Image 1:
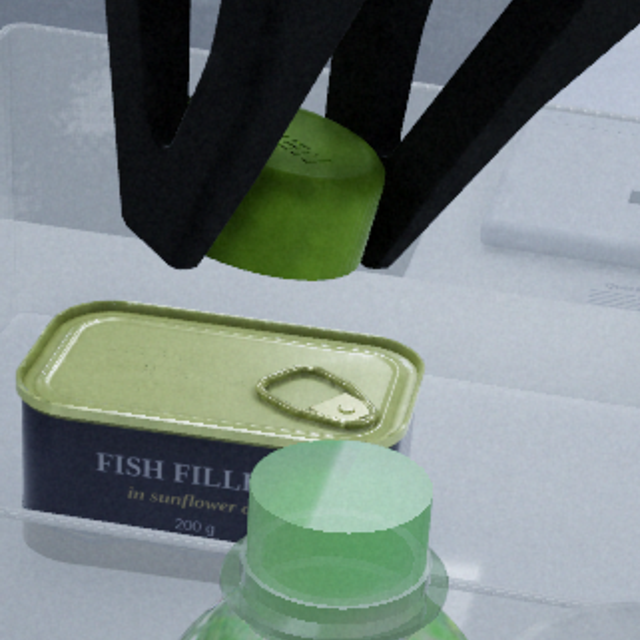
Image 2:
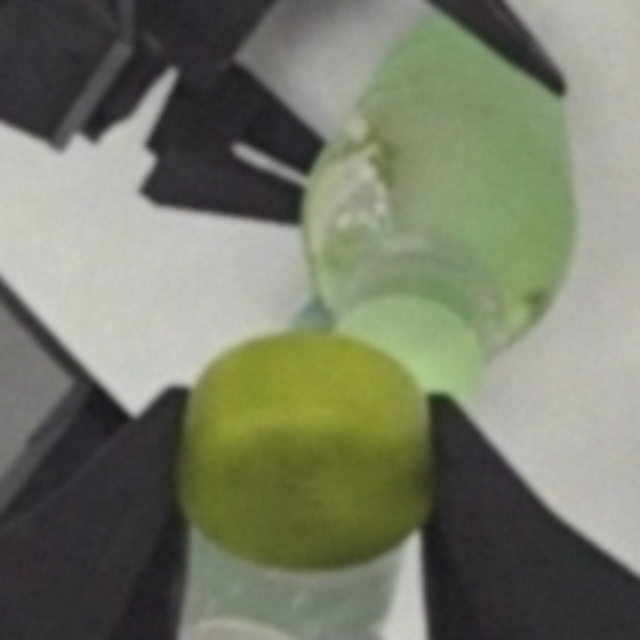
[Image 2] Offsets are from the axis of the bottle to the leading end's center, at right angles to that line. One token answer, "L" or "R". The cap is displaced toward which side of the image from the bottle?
L
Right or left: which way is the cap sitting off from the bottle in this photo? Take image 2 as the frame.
left
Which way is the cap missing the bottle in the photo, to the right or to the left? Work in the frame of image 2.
It's missing it to the left.
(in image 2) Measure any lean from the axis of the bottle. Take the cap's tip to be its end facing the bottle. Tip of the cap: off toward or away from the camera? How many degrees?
Toward, 4°
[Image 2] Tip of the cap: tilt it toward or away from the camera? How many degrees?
Away, 4°
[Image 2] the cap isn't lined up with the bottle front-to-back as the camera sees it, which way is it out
forward, toward the camera
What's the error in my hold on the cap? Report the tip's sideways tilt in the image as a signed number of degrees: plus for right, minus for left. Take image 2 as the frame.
-12°
